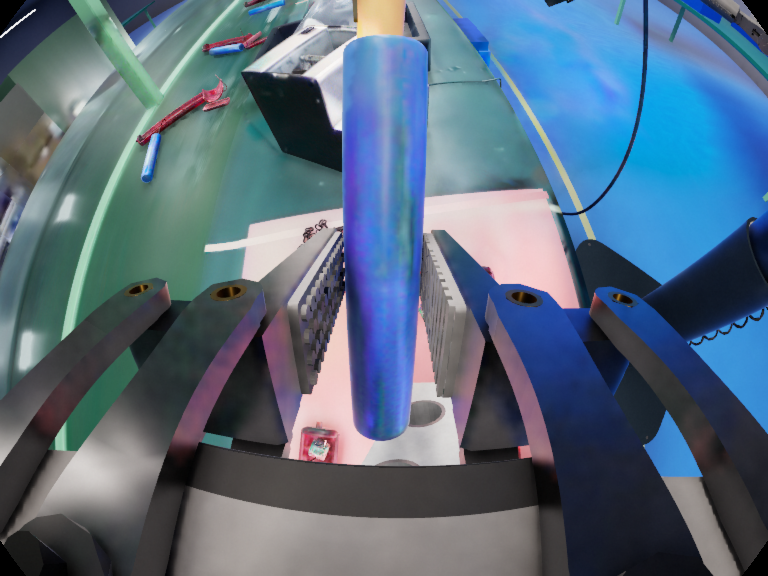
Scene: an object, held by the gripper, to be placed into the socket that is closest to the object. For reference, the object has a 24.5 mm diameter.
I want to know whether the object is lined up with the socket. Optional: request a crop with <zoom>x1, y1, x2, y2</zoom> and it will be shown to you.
<zoom>190, 226, 540, 576</zoom>
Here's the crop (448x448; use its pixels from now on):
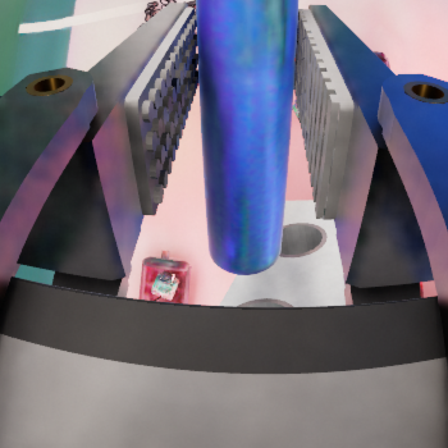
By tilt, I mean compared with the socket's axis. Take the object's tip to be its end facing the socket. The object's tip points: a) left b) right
a
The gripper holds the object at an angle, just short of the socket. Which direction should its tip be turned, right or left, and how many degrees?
Right, 8 degrees
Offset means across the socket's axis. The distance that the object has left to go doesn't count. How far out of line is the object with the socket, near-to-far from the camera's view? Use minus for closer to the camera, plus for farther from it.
+3 mm
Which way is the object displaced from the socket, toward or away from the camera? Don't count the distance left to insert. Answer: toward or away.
away
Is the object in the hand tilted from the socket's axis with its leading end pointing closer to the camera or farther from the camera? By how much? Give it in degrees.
15° farther
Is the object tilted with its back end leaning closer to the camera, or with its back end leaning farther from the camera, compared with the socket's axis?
closer
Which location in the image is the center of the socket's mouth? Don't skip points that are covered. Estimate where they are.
[260, 324]
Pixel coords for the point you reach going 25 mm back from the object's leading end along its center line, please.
[245, 197]
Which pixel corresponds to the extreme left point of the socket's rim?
[225, 331]
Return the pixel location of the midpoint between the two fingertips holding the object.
[247, 50]
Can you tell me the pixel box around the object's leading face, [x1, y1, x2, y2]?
[210, 227, 279, 277]
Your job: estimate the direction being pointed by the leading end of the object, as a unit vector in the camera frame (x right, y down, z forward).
[-0.01, 0.92, 0.40]
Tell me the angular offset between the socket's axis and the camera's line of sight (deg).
45
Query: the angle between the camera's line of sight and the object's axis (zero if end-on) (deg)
42
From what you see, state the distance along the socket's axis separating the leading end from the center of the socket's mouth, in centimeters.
3.4
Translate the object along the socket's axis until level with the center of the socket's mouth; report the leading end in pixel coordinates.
[259, 319]
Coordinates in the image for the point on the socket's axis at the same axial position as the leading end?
[245, 256]
